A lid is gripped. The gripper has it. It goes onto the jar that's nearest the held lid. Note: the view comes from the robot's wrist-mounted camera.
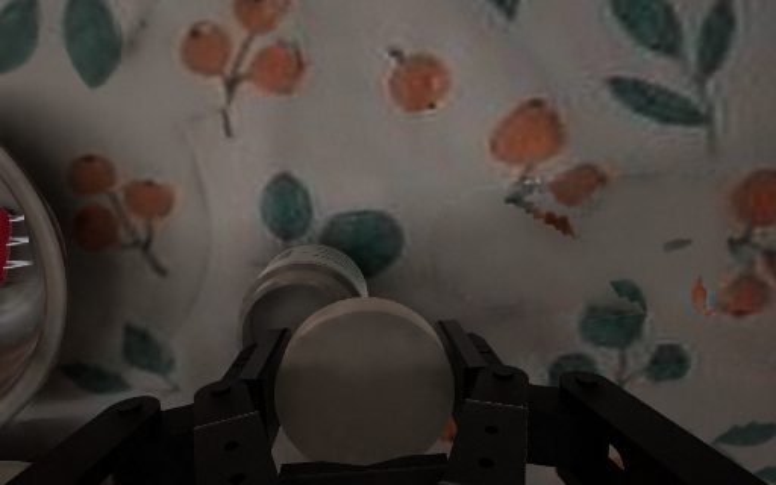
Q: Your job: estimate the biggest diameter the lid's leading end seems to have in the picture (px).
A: 166 px
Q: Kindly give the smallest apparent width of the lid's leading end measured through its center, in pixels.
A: 152 px
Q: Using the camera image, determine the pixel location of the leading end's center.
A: (365,376)
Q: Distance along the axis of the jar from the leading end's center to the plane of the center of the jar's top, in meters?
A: 0.019 m
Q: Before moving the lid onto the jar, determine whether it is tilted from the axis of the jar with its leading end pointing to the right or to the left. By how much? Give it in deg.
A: 0 degrees
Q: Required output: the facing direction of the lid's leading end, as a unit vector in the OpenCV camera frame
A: [-0.05, -0.20, 0.98]
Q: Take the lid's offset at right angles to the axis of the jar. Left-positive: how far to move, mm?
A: 23 mm
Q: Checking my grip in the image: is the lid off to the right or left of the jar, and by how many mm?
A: Right, 23 mm
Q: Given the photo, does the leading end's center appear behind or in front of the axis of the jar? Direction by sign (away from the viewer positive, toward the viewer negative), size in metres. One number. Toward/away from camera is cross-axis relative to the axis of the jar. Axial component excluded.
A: +0.001
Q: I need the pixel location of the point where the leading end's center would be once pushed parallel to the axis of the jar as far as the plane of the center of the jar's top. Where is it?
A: (365,349)
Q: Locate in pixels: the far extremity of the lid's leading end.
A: (352,449)
